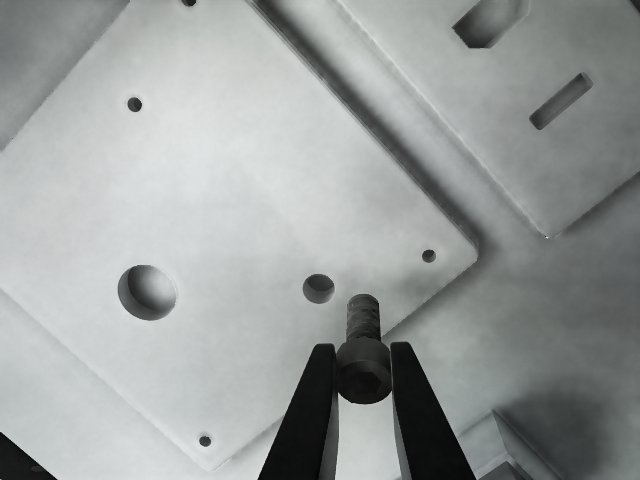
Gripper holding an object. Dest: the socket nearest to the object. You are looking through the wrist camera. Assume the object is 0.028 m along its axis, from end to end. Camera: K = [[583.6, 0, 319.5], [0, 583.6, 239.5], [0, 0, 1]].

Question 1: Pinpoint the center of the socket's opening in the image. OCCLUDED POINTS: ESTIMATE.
[318, 289]
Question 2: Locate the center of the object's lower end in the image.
[363, 305]
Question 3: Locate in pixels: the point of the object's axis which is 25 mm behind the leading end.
[364, 372]
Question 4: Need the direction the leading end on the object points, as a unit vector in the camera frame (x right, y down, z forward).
[0.06, -0.49, 0.87]
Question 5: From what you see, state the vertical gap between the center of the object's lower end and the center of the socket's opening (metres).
0.014 m
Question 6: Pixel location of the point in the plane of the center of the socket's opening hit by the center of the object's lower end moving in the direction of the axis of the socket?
[363, 285]
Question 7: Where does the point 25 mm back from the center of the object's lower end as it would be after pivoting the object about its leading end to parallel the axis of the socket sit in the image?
[362, 352]
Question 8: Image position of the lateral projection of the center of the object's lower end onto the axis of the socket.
[314, 309]
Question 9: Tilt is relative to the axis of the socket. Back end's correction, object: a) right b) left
b
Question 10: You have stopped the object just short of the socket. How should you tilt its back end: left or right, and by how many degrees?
Left, 2°
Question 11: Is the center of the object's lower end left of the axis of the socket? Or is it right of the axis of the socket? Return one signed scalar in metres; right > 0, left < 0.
0.012
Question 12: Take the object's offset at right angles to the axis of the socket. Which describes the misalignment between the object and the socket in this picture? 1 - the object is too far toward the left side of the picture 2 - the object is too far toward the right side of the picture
2
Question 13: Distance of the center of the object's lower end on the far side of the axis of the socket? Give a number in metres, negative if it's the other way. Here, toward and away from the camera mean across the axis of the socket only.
-0.003
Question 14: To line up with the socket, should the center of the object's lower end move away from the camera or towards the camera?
away
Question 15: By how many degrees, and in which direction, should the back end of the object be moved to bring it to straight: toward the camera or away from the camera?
12°, toward the camera
